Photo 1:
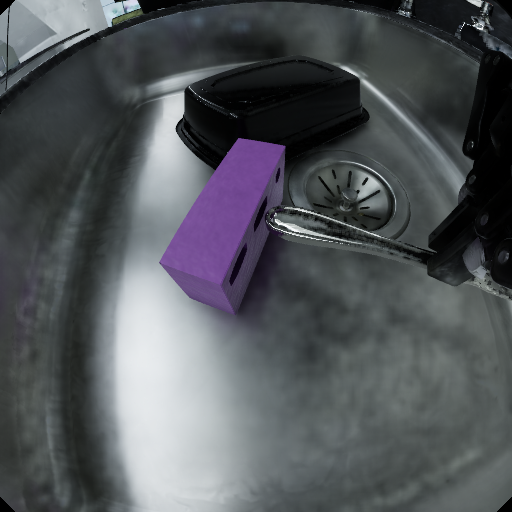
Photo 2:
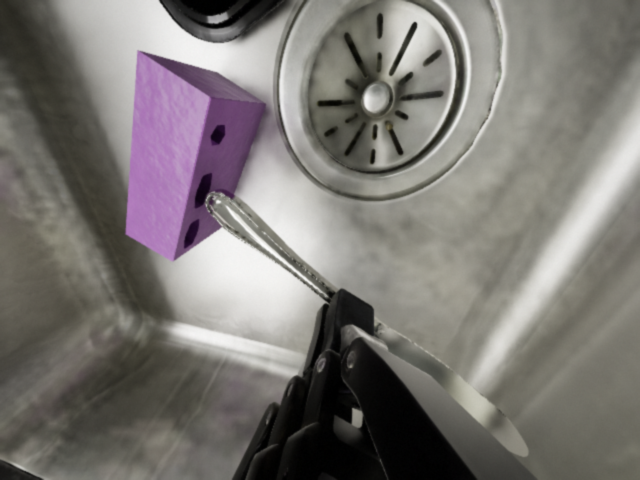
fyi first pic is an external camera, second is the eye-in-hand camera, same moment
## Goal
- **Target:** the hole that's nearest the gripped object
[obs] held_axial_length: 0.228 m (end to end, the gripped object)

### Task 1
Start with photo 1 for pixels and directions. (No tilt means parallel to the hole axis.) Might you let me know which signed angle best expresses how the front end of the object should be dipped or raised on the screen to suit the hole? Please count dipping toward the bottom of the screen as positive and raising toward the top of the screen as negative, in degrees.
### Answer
-2°

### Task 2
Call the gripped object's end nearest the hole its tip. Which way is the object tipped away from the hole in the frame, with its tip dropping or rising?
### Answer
dropping

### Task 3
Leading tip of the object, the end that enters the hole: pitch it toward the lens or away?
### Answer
Toward the lens

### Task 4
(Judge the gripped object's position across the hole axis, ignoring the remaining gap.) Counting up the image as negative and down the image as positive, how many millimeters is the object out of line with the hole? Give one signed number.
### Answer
+1 mm
